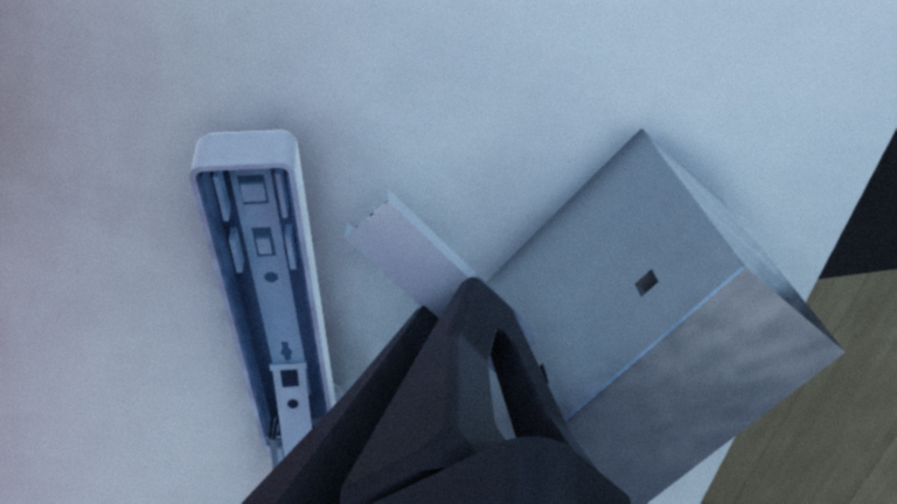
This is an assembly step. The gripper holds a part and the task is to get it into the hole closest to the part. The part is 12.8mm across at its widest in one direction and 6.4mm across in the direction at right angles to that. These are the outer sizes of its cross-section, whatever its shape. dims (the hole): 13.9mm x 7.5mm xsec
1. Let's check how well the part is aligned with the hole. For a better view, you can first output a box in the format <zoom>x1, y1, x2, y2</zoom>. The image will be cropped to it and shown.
<zoom>330, 190, 630, 490</zoom>
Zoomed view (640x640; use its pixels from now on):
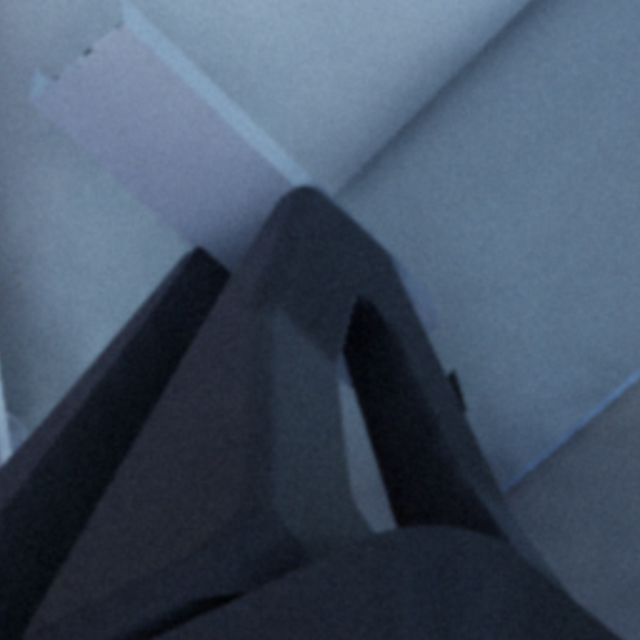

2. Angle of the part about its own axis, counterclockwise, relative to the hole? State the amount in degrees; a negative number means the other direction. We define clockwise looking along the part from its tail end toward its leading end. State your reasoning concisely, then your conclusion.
Across its leading end, its midline runs from (347, 372) to (435, 308)
Matched to the hole, that would run from (347, 371) to (435, 308)
So it's rolled about 1° counterclockwise
So: 1

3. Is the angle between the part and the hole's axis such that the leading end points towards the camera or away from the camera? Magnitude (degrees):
away, 3°

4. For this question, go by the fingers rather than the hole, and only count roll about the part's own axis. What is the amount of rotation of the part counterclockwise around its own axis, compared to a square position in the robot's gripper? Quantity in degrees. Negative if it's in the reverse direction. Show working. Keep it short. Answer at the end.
Across its leading end, its midline runs from (347, 372) to (435, 308)
Square in the fingers, that would run from (347, 364) to (436, 315)
So it's rolled about 12° counterclockwise
So: 12

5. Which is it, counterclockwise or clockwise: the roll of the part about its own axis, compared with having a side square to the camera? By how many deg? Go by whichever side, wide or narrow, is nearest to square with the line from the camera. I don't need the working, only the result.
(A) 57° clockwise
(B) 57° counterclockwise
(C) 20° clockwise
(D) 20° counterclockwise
C
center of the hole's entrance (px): (418, 427)
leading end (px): (391, 340)
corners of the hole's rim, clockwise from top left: (373, 442), (454, 368), (467, 411), (382, 486)
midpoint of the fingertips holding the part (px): (286, 253)
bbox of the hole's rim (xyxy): [373, 368, 467, 486]
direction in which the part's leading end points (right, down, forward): [0.65, 0.63, 0.42]
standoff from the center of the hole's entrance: 9.6 mm
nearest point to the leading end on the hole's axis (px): (358, 389)
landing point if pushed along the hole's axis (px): (451, 379)
